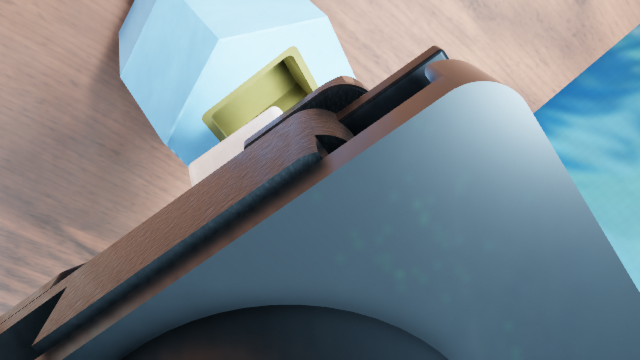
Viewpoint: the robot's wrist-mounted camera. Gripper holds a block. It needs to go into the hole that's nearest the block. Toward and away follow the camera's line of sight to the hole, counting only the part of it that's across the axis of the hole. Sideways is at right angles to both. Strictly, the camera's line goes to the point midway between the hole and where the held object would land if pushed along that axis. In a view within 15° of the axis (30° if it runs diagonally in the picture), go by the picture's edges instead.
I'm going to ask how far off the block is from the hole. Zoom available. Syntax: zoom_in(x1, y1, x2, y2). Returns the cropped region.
zoom_in(90, 0, 420, 330)
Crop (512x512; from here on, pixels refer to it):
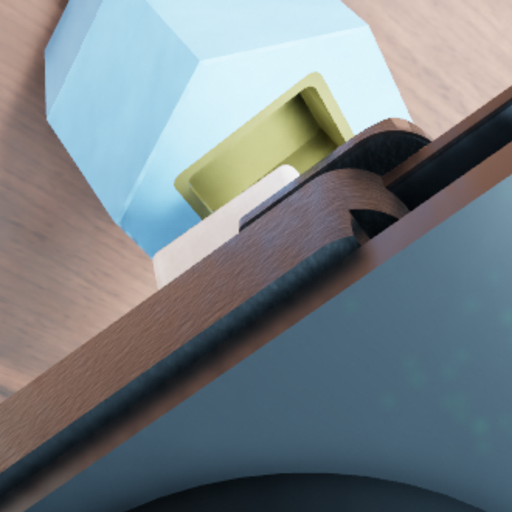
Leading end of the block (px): (265, 258)
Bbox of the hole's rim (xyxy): [184, 82, 364, 262]
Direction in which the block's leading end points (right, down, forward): [-0.27, -0.61, 0.74]
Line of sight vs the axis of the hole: 47°
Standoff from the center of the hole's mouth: 22 mm
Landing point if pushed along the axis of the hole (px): (212, 191)
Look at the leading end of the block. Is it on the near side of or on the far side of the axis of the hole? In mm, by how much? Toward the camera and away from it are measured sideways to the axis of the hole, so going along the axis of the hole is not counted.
Near side, 9 mm
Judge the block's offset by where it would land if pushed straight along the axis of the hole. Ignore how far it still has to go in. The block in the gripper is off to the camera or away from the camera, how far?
To the camera, 9 mm.
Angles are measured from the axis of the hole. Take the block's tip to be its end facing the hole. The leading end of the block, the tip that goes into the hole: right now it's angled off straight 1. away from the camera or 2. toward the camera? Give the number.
1
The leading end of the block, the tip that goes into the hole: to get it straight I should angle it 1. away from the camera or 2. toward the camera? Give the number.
2
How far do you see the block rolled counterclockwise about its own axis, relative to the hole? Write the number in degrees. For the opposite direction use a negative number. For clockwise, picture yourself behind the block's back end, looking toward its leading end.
6
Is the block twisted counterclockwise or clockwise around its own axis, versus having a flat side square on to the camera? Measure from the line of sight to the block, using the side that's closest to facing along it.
Counterclockwise
